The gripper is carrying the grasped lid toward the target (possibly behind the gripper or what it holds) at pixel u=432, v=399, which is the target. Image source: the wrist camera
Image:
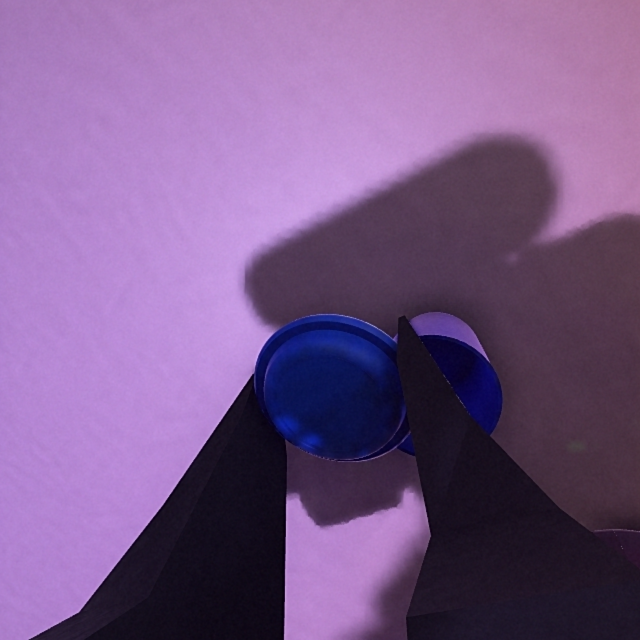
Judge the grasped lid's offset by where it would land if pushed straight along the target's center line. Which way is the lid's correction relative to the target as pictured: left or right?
Right
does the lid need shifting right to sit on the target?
yes
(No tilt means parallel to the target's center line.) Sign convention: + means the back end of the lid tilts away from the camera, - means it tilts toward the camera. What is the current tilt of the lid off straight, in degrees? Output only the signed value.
+11
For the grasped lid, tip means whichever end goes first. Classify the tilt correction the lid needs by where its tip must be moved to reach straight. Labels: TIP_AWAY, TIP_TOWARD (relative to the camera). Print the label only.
TIP_AWAY
